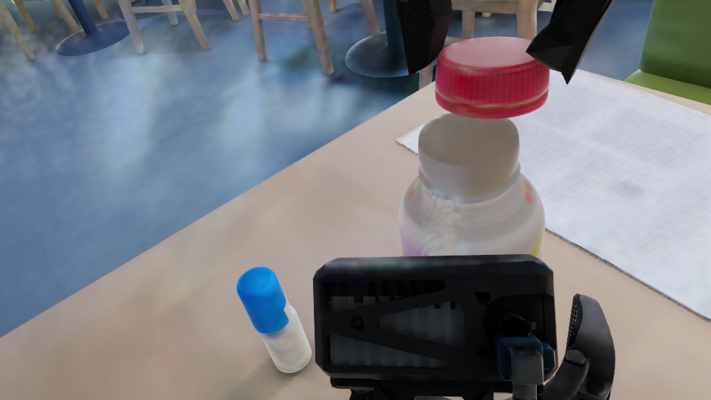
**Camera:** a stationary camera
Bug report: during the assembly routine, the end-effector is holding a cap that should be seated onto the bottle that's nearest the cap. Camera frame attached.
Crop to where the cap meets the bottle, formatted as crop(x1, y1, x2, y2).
crop(360, 0, 600, 240)
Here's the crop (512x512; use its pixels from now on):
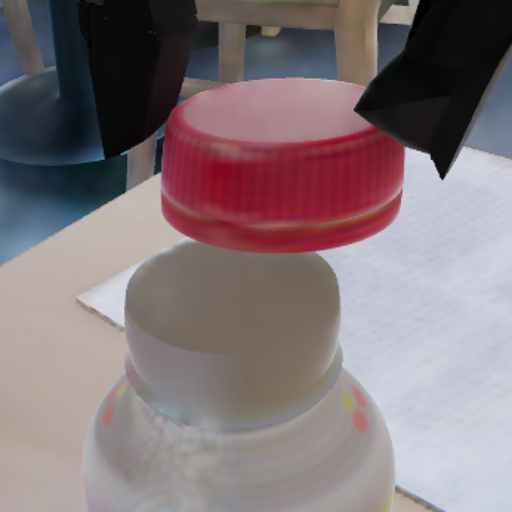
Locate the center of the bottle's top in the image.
(229, 288)
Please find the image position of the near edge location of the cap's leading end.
(280, 254)
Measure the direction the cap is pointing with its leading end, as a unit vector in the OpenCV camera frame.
[0.09, 0.83, 0.55]
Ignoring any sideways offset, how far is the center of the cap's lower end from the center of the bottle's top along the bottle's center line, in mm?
8.9 mm
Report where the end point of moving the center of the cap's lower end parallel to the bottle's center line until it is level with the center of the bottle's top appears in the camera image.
(277, 248)
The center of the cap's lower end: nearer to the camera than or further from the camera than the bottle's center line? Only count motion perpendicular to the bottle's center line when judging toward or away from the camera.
Further
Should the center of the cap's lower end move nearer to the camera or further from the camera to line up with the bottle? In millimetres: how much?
12.3 mm nearer
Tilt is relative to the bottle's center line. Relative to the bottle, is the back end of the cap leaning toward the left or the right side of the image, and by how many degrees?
Toward the right side, 2 degrees
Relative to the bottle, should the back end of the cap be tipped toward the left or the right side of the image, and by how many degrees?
Toward the left side, 2 degrees
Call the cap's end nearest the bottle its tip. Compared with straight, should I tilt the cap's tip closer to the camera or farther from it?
Farther from the camera.
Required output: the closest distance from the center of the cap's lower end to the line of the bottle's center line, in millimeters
14.9
